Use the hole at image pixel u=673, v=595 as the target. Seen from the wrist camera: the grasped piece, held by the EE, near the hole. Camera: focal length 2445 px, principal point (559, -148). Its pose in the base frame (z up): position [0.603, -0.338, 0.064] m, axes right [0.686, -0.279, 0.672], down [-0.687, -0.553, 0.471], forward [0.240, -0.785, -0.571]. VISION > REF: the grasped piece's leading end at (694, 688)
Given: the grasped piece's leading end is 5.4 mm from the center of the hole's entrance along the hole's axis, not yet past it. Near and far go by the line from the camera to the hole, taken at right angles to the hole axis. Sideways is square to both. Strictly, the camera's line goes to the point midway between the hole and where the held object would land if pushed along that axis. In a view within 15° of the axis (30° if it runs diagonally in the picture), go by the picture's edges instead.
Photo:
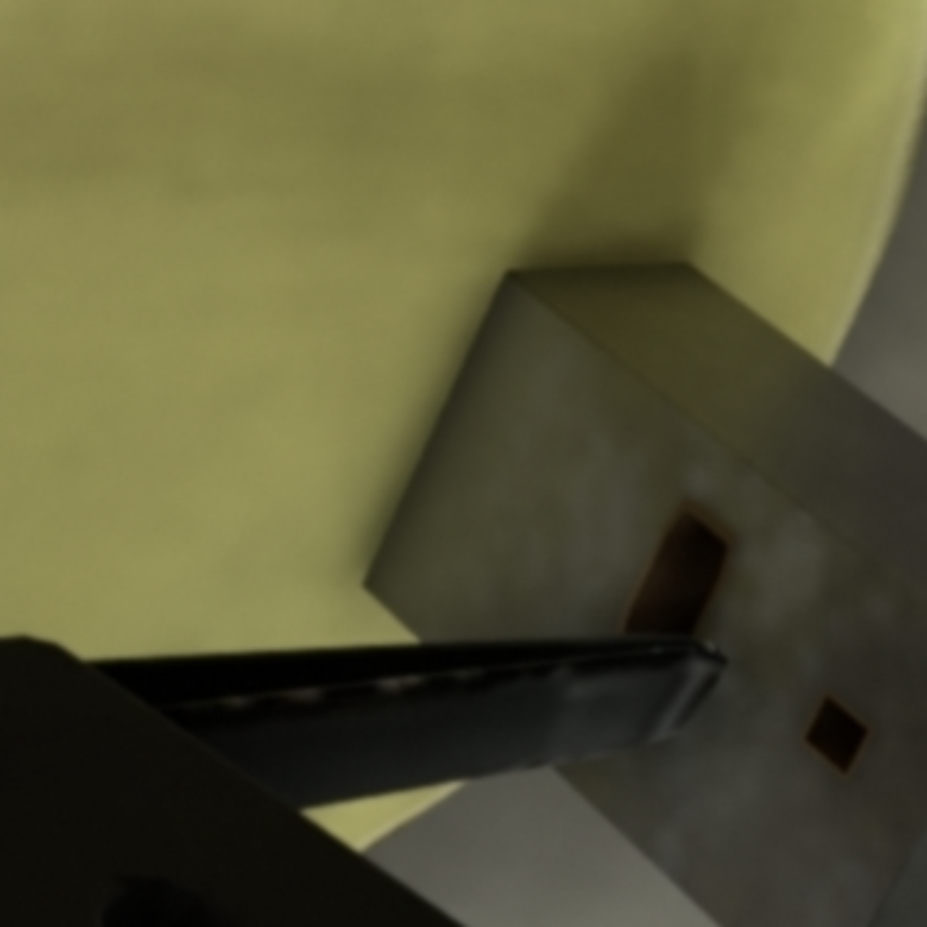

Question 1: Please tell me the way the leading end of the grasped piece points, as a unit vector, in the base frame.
[0.47, -0.88, 0.07]

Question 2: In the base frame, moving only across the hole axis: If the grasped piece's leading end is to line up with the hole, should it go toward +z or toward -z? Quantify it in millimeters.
-z, 6.6 mm

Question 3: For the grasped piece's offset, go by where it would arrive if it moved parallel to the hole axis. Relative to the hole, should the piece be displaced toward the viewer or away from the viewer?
Away from the viewer

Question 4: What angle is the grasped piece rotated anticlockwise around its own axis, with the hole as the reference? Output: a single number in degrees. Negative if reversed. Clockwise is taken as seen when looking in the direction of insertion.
-8

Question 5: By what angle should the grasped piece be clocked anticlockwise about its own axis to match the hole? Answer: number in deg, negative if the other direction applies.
8

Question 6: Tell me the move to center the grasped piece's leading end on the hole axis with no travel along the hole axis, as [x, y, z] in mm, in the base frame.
[0.6, 0.4, -6.6]

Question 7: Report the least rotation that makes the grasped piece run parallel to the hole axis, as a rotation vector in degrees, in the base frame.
[3, 2, 5]

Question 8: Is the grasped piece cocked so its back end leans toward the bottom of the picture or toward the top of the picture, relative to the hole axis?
Up

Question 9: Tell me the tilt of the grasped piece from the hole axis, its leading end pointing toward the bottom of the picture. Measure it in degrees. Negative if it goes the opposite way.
6

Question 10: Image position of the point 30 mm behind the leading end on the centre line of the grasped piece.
(361, 725)

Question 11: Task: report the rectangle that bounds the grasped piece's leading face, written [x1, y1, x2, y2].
[657, 640, 732, 735]

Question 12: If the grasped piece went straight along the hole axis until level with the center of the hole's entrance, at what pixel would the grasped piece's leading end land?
(743, 672)

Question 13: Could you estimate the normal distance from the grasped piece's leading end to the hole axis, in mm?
6.7 mm
